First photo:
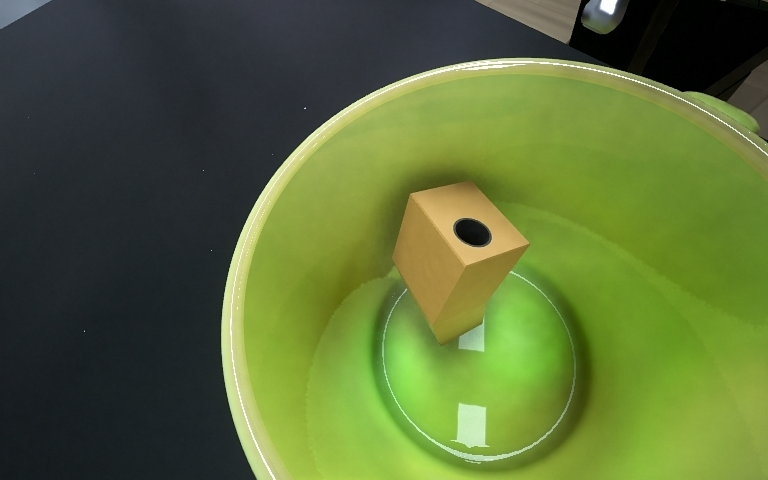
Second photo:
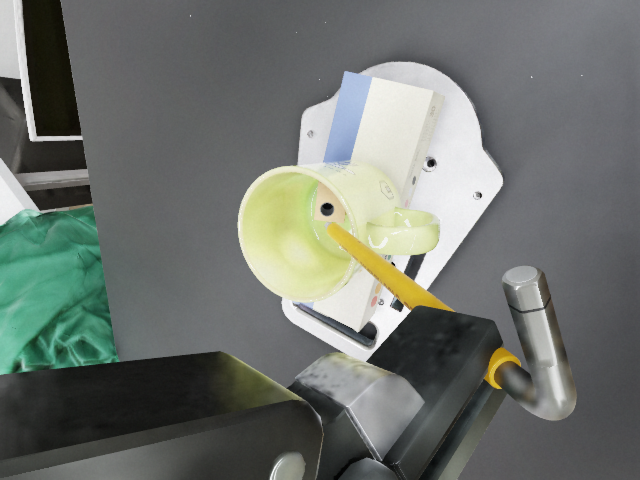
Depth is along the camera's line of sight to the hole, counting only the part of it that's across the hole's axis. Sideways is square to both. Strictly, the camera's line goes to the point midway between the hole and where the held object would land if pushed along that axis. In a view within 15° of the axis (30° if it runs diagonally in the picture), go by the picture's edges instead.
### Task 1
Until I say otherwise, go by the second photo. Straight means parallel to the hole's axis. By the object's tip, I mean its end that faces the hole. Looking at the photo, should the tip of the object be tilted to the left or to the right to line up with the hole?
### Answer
To the right.

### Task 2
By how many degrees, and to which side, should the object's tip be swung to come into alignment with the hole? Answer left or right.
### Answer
15 degrees, right

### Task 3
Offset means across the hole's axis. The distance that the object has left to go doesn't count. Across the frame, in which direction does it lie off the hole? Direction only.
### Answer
right

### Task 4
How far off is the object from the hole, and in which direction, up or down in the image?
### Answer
1.2 mm down

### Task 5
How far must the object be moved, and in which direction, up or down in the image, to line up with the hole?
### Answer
1.2 mm up
